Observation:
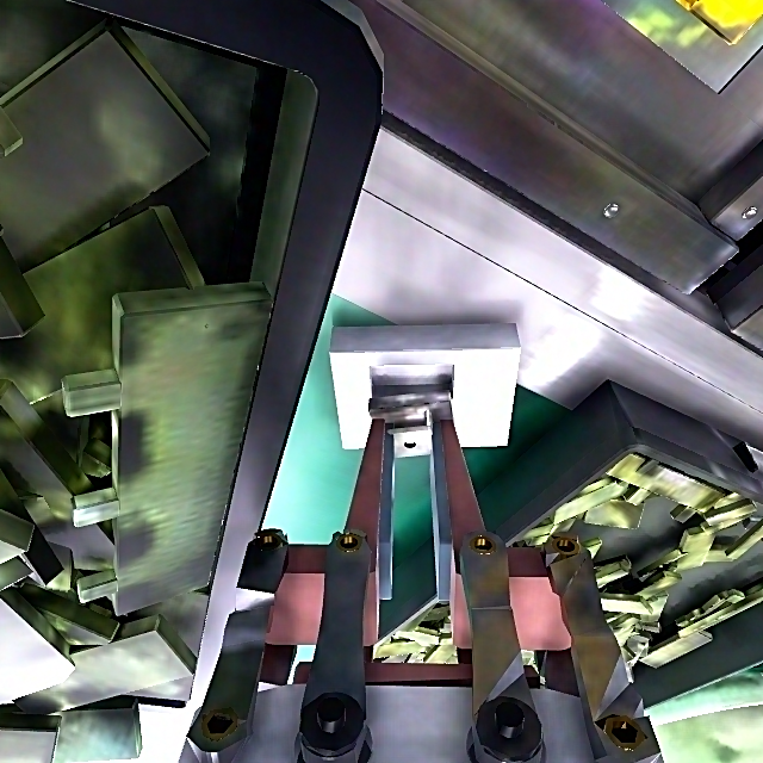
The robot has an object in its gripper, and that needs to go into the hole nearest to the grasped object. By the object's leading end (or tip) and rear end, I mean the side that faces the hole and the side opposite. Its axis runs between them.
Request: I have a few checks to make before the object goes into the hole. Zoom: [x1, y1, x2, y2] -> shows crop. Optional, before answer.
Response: [340, 330, 500, 490]
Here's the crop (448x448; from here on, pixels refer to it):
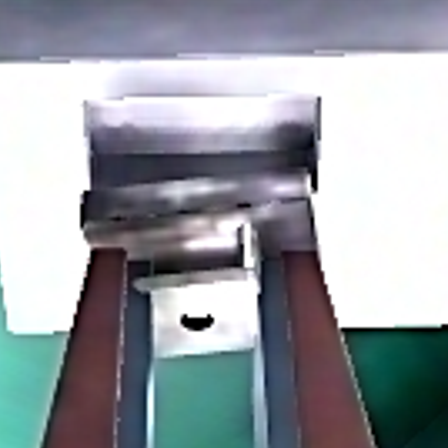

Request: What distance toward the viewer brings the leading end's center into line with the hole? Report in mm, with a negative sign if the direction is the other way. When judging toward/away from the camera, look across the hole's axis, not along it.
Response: +2

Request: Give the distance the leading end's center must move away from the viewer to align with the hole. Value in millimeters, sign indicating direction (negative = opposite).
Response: -2

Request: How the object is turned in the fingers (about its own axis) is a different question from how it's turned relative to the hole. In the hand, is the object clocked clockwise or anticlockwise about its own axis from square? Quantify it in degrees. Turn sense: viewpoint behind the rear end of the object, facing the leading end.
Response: 9 degrees anticlockwise

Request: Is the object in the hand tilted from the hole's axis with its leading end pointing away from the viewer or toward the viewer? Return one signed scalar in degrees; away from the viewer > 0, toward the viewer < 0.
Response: -1

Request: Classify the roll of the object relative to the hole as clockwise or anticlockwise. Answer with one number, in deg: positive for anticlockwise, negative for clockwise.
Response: +8

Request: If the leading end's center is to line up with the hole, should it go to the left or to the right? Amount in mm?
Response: 0 mm

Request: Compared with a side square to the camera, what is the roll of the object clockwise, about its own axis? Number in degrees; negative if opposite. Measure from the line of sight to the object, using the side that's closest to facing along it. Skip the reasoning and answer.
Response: -8
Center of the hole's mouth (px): [202, 148]
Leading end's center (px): [202, 222]
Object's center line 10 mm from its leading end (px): [203, 287]
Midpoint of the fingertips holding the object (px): [203, 338]
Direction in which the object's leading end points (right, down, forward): [0.03, -0.71, 0.70]
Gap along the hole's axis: 10 mm
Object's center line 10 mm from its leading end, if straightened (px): [204, 286]
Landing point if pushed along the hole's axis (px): [201, 161]
